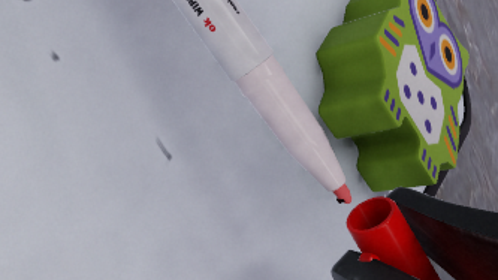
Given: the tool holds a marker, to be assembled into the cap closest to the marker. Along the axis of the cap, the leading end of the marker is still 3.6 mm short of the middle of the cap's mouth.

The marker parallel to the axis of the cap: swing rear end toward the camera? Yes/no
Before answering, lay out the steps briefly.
If it were straight, the marker would be seen about 58° from end-on
It's seen about 73° from end-on
Its rear end leans 73 - 58 = 15° away from the camera, so its leading end points toward the camera
So: Yes
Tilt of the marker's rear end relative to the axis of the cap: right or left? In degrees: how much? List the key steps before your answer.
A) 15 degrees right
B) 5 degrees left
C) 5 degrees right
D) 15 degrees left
Leading end at (349, 203)
30 mm back along its center line: (260, 79)
If it were straight, that would be at (275, 81)
The difference has a component of 12.8 px left
At about 5.34 px/mm, that's 12.8 / 5.34 = 2.4 mm
Its rear end leans asin(2.4 / 30) = 5° that way, so its leading end points right
So: B
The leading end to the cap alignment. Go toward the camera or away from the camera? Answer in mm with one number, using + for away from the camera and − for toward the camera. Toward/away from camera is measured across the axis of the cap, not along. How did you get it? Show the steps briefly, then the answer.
Leading end at (349, 203), cap at (370, 214)
Gap along the axis ≈ 3.6 mm
Pushed straight in, it lands at (357, 216)
Its miss has a component of 4.2 px away from the camera
Scale that way ≈ 2.93 px/mm
Offset = 4.2 / 2.93 = 1.4 mm
So: -1.4
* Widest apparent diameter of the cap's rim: 45 px
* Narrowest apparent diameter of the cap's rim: 26 px
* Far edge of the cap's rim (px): (363, 203)
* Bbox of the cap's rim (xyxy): [349, 199, 391, 230]
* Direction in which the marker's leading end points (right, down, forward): [0.59, 0.81, 0.04]
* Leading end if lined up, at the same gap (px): (362, 200)
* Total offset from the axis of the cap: 2.8 mm
